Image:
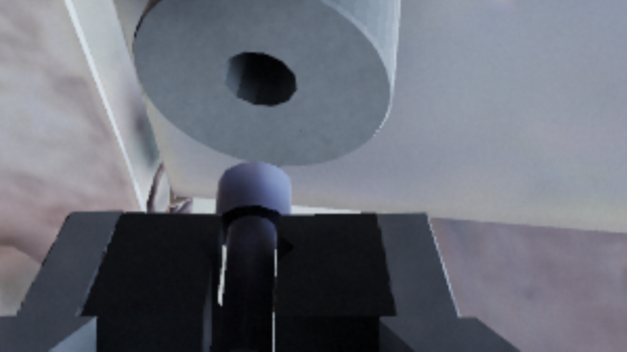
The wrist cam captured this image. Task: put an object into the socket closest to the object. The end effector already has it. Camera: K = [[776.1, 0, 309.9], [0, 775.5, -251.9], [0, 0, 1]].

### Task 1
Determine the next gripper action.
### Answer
Swing the object's rear end 9° left and 3° away from the camera, pivoting on its leading end. Move the object 3 mm left and 3 mm away from the camera. Then slide it straight in.
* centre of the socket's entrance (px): (259, 79)
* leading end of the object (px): (254, 186)
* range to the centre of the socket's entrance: 10.8 cm
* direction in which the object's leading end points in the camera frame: [-0.01, -0.43, 0.90]
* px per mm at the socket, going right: 7.9
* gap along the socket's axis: 15 mm
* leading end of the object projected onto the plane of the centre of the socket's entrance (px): (282, 70)
